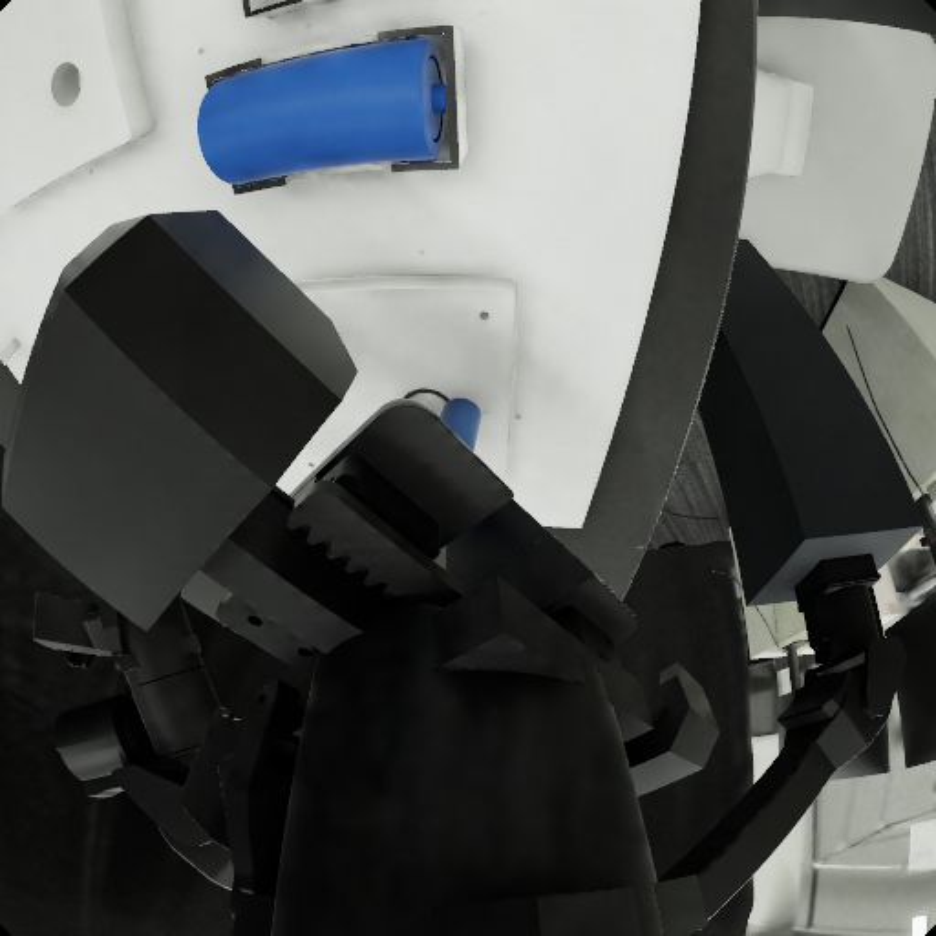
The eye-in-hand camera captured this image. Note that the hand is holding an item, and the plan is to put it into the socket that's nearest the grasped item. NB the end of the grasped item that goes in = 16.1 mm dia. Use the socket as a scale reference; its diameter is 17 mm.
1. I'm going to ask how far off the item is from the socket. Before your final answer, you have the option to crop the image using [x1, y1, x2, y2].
[400, 310, 600, 510]
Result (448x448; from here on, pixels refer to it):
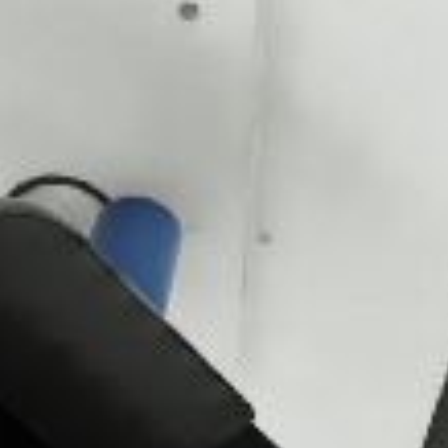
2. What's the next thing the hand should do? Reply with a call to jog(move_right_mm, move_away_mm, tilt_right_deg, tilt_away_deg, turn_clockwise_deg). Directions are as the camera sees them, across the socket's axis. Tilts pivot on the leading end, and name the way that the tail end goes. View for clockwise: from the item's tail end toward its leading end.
jog(-14.0, 4.1, 4, 9, 0)
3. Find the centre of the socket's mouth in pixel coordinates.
(61, 218)
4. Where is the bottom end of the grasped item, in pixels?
(138, 231)
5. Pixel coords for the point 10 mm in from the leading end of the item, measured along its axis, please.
(128, 265)
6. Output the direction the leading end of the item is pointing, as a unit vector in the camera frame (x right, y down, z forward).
[0.15, -0.67, 0.73]
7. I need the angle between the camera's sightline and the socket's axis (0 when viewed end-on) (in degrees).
46
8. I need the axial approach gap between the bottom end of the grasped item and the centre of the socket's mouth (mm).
3.5
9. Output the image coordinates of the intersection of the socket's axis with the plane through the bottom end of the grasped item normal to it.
(58, 232)
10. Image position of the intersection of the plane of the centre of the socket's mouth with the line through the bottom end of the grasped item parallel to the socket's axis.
(140, 217)
